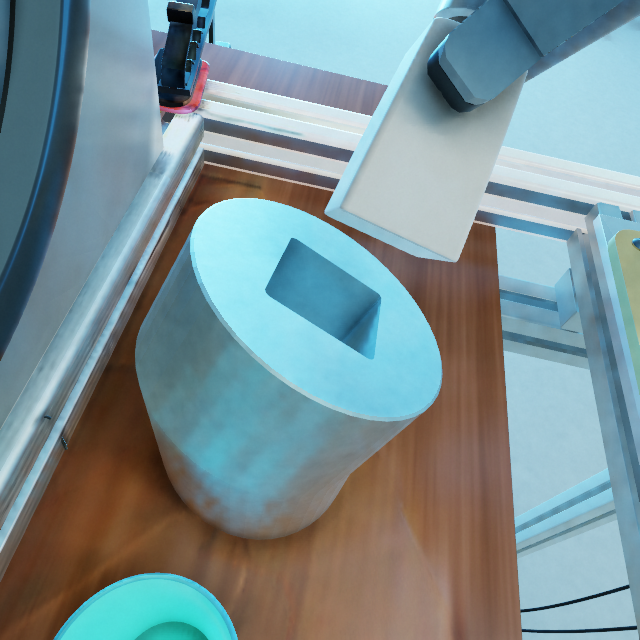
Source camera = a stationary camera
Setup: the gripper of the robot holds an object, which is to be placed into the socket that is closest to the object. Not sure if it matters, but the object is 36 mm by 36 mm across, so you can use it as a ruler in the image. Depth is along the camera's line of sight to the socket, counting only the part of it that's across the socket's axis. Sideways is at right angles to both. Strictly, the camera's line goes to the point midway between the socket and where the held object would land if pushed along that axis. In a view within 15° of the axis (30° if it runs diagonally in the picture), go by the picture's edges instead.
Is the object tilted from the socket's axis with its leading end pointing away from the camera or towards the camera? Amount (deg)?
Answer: Towards, 27°
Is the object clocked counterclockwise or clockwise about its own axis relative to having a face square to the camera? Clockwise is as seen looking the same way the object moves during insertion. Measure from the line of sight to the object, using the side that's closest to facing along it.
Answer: Counterclockwise
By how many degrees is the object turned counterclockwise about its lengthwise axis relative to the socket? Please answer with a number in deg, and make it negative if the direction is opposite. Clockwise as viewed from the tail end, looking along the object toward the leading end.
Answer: 2
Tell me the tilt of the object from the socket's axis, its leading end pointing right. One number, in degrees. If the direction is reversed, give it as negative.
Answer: 15
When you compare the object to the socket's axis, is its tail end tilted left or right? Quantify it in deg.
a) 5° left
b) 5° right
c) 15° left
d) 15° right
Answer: c
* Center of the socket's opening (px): (329, 294)
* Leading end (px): (384, 236)
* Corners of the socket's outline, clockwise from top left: (291, 235), (381, 295), (373, 362), (263, 292)
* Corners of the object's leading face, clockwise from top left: (322, 213), (339, 208), (458, 264), (418, 257)
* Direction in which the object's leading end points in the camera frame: [-0.40, 0.91, 0.11]
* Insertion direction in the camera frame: [-0.53, 0.65, 0.54]
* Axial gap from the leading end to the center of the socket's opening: 27.3 mm
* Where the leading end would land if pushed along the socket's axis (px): (334, 297)
